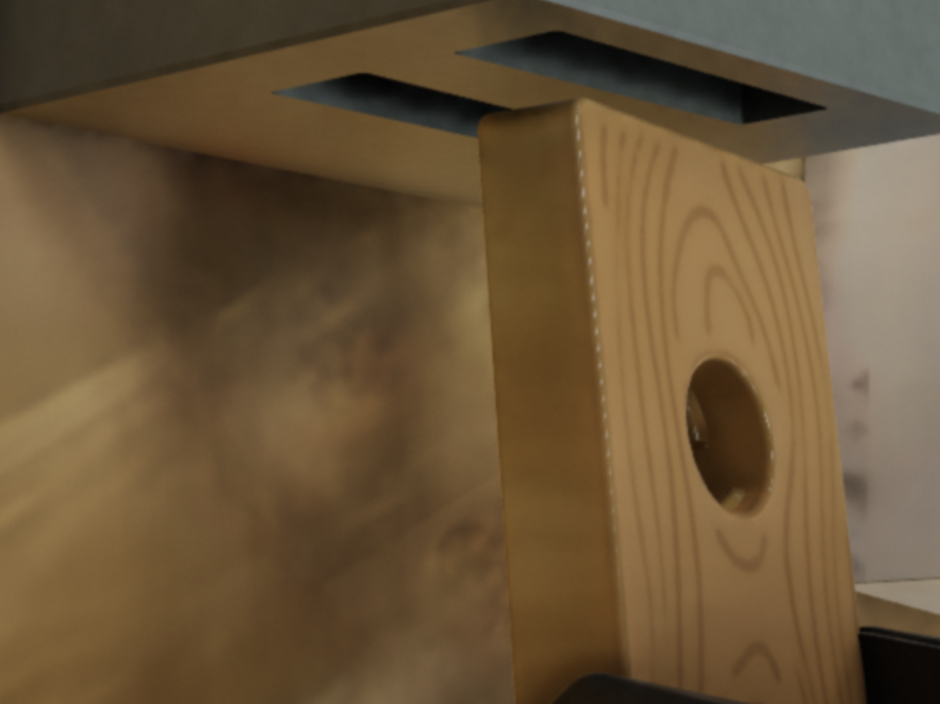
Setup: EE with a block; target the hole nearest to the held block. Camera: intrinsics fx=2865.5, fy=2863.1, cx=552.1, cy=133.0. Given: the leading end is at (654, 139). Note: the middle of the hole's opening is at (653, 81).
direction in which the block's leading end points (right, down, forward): [-0.07, -0.96, 0.27]
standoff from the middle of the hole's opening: 4.0 mm
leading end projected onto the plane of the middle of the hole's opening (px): (653, 95)
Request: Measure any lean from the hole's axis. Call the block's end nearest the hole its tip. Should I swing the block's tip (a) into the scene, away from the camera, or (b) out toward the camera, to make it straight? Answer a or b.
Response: b
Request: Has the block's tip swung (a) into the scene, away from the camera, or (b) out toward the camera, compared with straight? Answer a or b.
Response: a
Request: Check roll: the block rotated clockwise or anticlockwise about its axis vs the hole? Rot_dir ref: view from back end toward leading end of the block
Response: clockwise
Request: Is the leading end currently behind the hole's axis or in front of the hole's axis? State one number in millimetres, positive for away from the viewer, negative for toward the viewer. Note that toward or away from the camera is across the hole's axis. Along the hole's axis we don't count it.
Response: 5.8
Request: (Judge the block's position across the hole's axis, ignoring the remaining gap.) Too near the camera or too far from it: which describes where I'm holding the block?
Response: Too far from it.
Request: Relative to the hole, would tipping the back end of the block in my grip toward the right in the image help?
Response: No
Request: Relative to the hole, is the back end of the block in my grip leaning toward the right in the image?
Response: Yes
